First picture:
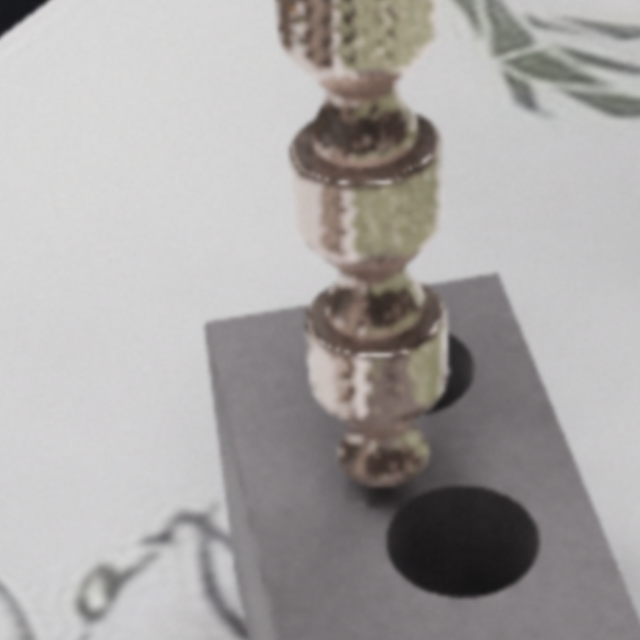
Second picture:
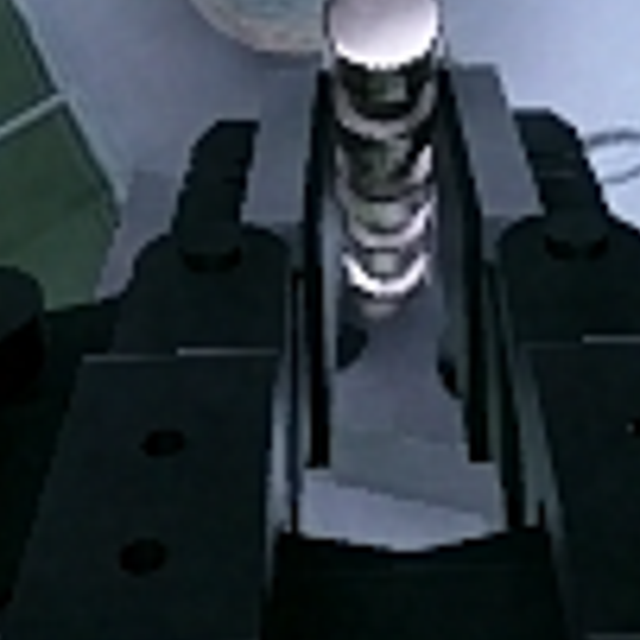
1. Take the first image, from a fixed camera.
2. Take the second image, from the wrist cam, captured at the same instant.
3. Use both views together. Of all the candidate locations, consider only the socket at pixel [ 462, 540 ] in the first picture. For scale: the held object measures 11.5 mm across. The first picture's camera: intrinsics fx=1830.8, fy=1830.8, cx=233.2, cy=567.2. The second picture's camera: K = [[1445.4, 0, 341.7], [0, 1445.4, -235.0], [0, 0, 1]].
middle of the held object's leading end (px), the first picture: (383, 459)
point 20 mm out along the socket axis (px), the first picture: (465, 365)
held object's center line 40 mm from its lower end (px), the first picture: (359, 39)
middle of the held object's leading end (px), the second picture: (386, 294)
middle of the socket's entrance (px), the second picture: (323, 326)
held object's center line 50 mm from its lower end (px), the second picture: (384, 142)
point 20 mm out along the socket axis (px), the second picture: (305, 275)
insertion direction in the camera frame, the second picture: [0.10, 0.63, 0.77]
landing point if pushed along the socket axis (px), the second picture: (388, 301)
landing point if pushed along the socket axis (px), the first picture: (384, 483)
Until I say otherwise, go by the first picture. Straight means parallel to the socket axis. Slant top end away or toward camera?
toward
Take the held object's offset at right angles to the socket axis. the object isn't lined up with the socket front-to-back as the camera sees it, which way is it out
back, away from the camera
